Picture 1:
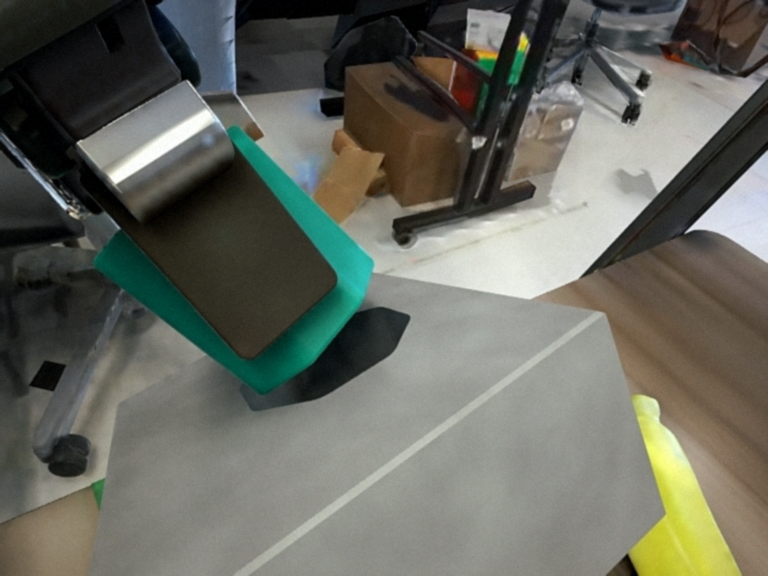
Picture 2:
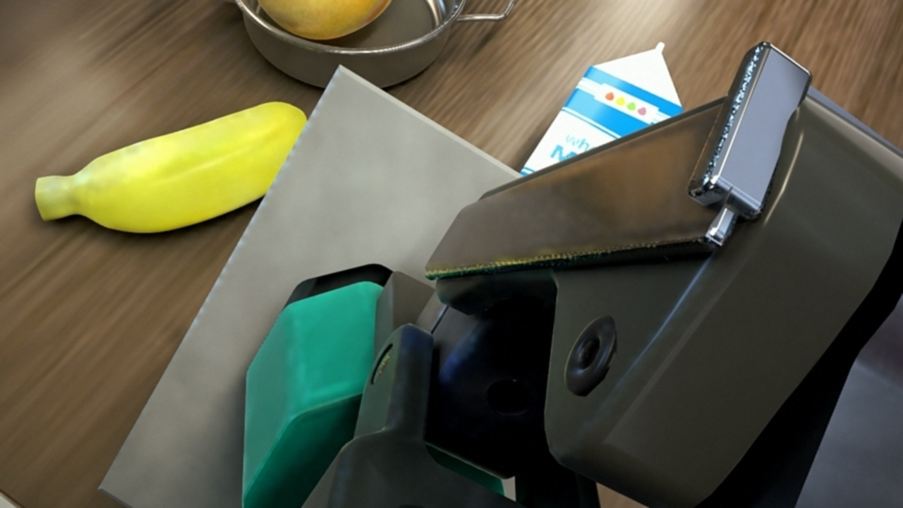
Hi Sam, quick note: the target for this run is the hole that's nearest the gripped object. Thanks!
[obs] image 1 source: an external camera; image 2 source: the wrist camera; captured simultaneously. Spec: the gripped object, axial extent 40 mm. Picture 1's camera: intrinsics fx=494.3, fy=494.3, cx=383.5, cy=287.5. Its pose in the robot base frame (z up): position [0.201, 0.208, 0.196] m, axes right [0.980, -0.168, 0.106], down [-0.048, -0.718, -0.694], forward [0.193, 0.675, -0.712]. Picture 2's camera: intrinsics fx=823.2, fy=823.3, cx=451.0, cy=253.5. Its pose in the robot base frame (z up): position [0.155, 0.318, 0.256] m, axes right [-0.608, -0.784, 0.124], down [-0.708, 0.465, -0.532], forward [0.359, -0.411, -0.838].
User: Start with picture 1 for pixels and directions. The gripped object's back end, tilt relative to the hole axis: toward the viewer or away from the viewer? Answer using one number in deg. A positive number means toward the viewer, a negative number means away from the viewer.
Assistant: 0
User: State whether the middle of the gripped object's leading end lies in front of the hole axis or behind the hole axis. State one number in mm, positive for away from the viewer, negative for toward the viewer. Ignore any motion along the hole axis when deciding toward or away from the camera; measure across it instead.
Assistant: 0
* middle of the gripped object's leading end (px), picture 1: [312, 323]
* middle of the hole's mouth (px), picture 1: [324, 352]
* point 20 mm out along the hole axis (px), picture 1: [285, 274]
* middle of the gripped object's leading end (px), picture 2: [352, 378]
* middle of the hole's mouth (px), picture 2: [362, 369]
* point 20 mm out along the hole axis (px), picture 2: [342, 396]
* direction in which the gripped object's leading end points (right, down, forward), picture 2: [-0.22, -0.34, 0.92]
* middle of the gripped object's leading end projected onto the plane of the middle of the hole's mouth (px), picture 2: [359, 368]
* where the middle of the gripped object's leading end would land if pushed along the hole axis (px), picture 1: [326, 351]
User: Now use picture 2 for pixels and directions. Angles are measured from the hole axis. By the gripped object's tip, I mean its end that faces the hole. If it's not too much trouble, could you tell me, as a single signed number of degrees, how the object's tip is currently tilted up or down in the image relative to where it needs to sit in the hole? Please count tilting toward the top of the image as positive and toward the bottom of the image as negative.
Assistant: +14°
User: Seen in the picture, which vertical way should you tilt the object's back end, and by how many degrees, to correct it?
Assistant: Up, 14°
